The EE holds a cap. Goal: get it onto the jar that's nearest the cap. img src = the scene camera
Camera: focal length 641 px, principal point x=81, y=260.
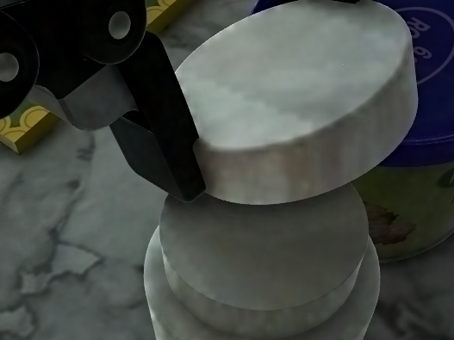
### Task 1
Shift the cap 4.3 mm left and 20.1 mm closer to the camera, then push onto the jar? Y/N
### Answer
No. Swing the cap's top 16° right and 8° closer to the camera, pivoting on its bottom. Then make that move, and slide it straight on.
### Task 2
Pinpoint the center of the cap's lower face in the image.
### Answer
x=290, y=122
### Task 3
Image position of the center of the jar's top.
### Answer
x=259, y=221
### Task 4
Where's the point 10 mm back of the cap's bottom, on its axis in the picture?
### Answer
x=279, y=82
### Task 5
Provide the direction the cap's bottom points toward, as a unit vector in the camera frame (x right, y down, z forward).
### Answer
[0.42, 0.64, 0.65]
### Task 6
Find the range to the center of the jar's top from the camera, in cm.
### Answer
13.5 cm
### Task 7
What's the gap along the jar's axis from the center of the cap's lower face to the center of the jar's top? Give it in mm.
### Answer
7.5 mm
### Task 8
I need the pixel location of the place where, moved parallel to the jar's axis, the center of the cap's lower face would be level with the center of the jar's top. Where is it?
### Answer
x=287, y=146
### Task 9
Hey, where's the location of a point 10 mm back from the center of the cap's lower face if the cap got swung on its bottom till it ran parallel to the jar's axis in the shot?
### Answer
x=294, y=85
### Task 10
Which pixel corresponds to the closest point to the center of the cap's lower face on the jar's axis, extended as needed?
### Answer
x=261, y=198
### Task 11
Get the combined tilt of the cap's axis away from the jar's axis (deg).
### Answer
18°
